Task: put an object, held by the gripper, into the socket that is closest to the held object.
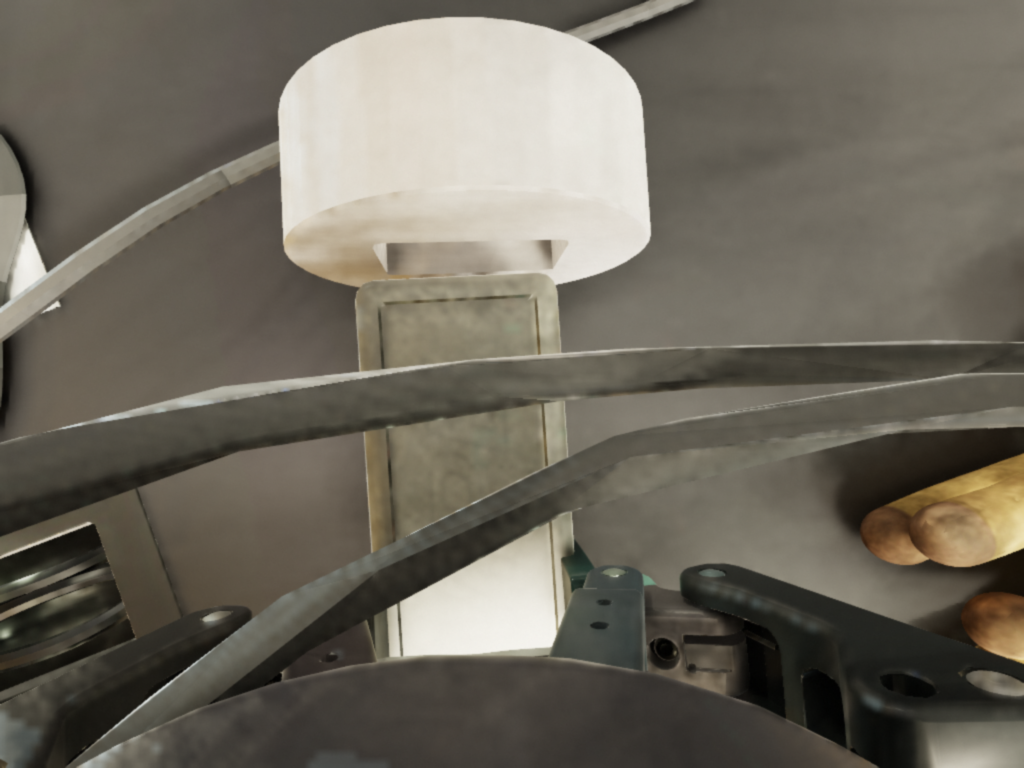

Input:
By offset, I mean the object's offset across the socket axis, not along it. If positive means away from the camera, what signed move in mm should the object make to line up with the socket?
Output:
+5 mm

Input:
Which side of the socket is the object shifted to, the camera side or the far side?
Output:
The camera side, 5 mm.

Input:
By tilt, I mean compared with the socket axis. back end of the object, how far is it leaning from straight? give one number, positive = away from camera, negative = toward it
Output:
+2°

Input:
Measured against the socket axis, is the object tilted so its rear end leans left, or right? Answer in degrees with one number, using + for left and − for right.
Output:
-1

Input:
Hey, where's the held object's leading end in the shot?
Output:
[457, 285]

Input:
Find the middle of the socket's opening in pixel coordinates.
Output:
[472, 258]

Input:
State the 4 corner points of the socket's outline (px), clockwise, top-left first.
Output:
[369, 243], [572, 237], [552, 269], [388, 275]

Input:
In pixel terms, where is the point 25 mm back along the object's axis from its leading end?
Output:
[464, 377]

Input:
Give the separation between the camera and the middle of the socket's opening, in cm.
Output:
15.8 cm

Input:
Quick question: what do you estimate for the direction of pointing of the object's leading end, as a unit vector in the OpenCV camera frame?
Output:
[-0.07, -1.00, 0.01]

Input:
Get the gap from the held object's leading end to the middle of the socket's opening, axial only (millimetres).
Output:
9

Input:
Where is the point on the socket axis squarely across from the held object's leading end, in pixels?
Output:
[473, 289]

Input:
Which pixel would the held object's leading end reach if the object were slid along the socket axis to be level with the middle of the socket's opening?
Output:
[455, 253]
